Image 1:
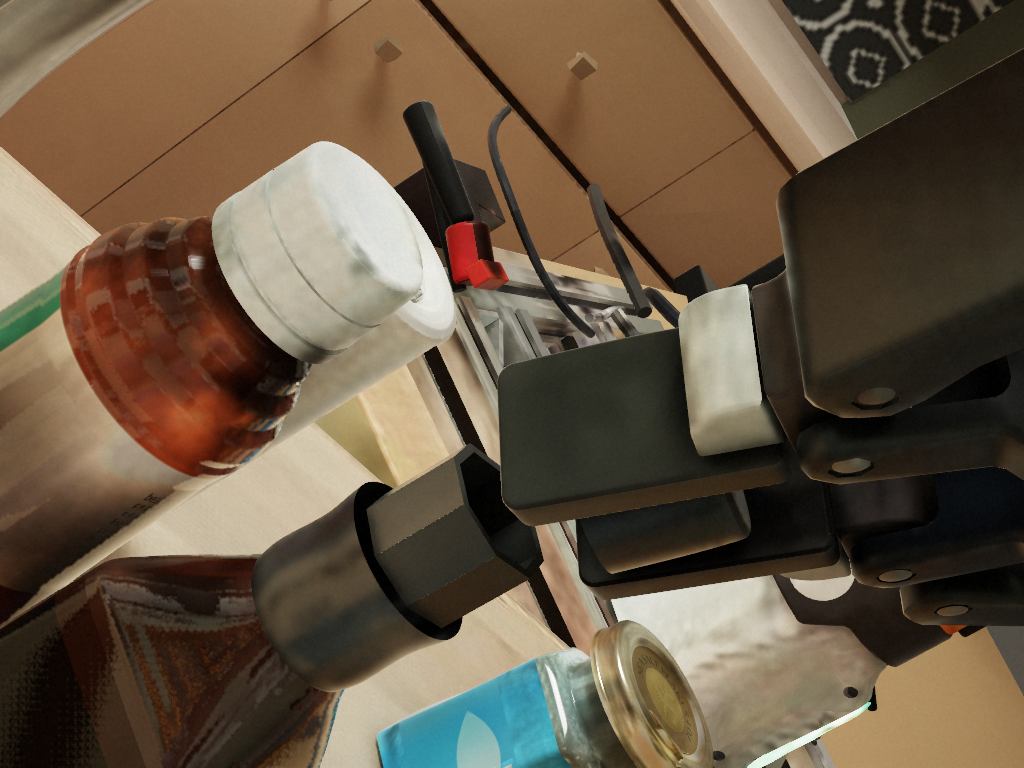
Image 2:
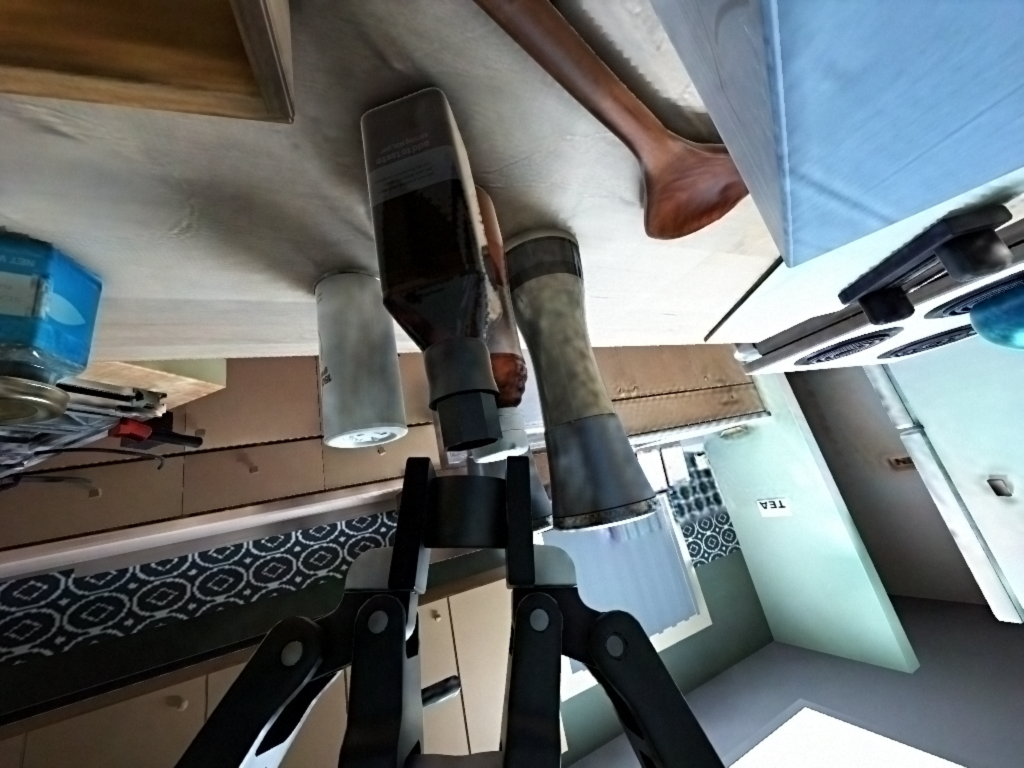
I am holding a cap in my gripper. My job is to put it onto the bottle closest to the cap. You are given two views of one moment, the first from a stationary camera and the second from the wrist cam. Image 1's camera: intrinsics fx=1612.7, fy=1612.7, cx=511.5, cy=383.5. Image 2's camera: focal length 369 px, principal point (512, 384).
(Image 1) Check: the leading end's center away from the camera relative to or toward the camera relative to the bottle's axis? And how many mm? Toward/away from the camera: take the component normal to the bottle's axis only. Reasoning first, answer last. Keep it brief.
Image 1: leading end at (583, 486), bottle at (499, 509)
Image 2: leading end at (470, 481), bottle at (472, 444)
Let g be the gap along the axis, d the offset away from image 1's camera, and s the offset downward in image 1
s ≈ 3.1 mm
In image 1 it looks 11.9 mm out along the axis: 0.93 g + 0.36 d = 11.9
In image 2 it looks -2.9 mm across the axis (right is positive): -0.86 d - 0.51 s = -2.9
Solving: g = 12.2 mm, d = 1.5 mm
Final answer: away, 1.5 mm
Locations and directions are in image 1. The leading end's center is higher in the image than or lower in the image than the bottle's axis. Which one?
lower
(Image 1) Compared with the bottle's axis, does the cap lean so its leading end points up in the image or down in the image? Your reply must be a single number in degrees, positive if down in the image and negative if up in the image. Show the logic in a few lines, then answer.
Leading end at (583, 486)
10 mm back along its center line: (650, 463)
If it were straight, that would be at (643, 452)
The difference has a component of 13.7 px down in the image
At about 7.19 px/mm, that's 13.7 / 7.19 = 1.9 mm
Its rear end leans asin(1.9 / 10) = 11° that way, so its leading end points up in the image
Final answer: -11
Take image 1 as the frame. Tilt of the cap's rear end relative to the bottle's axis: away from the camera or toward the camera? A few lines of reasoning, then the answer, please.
If it were straight, the cap would be seen about 72° from end-on
It's seen about 80° from end-on
Its rear end leans 80 - 72 = 8° away from the camera, so its leading end points toward the camera
Final answer: away
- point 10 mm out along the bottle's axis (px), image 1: (557, 476)
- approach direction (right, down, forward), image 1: [-0.81, 0.49, 0.32]
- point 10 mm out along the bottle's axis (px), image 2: (477, 473)
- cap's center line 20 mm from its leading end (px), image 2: (466, 547)
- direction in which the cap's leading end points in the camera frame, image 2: [0.01, -0.92, 0.40]
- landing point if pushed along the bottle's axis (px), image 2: (463, 445)
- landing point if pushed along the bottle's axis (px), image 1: (513, 526)
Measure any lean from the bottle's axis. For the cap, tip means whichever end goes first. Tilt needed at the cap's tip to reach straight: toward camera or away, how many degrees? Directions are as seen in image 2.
Toward, 5°
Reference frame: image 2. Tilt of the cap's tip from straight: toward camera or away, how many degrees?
Away, 5°
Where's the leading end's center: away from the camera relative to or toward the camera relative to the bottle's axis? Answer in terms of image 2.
toward
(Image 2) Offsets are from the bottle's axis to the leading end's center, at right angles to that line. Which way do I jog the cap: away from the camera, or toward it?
away
